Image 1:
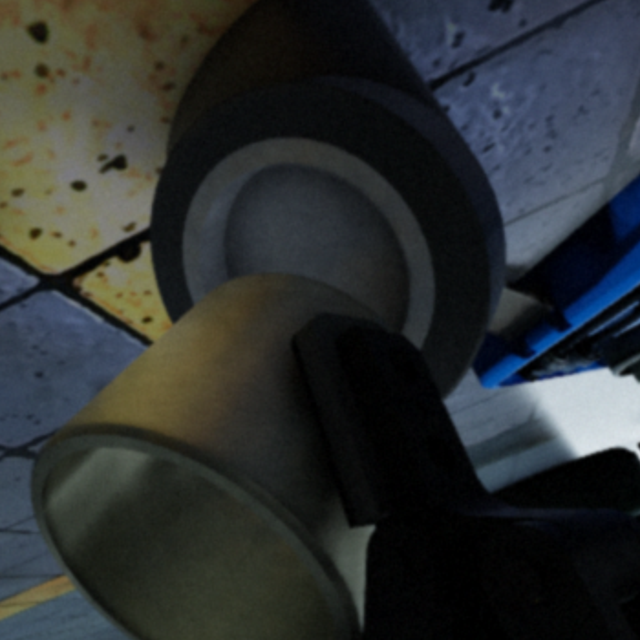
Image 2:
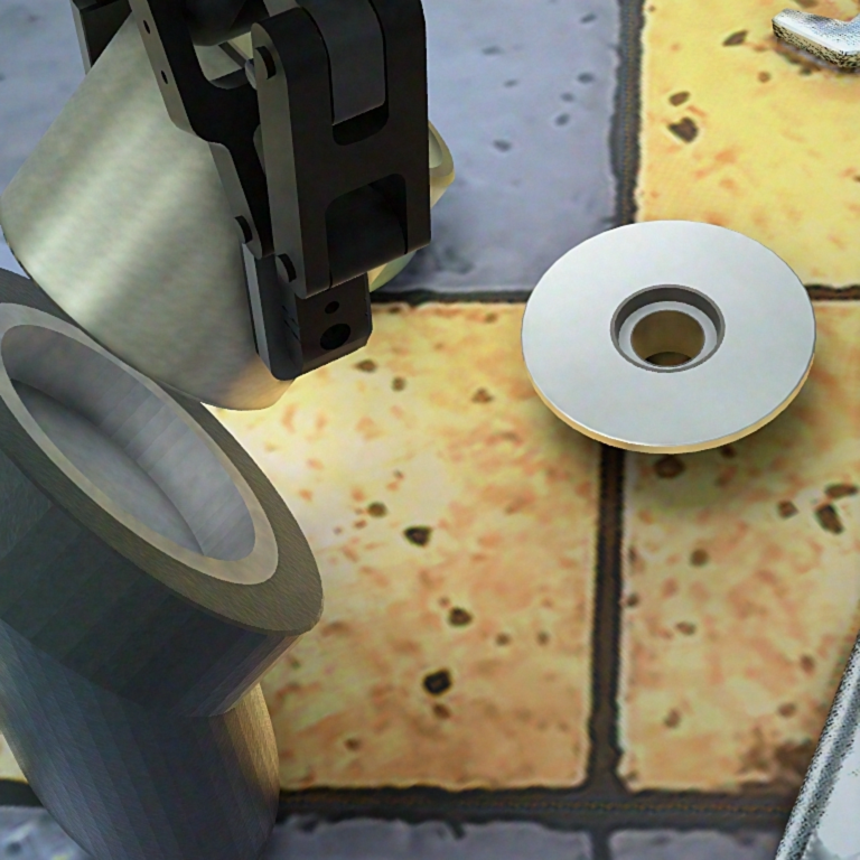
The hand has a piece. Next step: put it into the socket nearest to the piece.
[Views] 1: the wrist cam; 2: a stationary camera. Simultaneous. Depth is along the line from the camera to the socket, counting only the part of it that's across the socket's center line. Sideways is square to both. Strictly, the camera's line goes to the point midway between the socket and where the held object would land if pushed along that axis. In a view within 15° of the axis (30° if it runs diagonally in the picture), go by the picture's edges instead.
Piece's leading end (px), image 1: (296, 389)
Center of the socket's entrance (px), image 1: (295, 280)
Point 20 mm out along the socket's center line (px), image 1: (263, 305)
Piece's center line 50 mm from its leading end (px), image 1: (204, 534)
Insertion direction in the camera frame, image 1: [0.48, -0.39, 0.78]
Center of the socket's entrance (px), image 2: (131, 440)
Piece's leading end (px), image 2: (140, 298)
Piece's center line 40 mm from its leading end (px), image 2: (255, 147)
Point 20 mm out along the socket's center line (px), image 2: (192, 374)
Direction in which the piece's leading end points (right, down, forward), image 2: [-0.61, 0.73, 0.32]
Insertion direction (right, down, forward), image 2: [-0.68, 0.70, 0.24]
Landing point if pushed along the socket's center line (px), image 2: (50, 397)
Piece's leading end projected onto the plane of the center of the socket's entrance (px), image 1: (337, 344)
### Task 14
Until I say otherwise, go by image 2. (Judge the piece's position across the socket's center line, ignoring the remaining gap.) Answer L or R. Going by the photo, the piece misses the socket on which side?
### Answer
L
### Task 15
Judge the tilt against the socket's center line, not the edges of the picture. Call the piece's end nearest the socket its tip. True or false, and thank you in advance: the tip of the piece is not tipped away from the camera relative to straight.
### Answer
False
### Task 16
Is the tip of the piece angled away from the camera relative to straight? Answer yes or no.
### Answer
yes
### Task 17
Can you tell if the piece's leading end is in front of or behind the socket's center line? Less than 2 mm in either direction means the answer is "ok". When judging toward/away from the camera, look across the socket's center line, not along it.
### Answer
In front
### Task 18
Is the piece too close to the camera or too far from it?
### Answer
Too close
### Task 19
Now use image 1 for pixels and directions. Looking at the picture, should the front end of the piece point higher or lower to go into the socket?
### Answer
lower
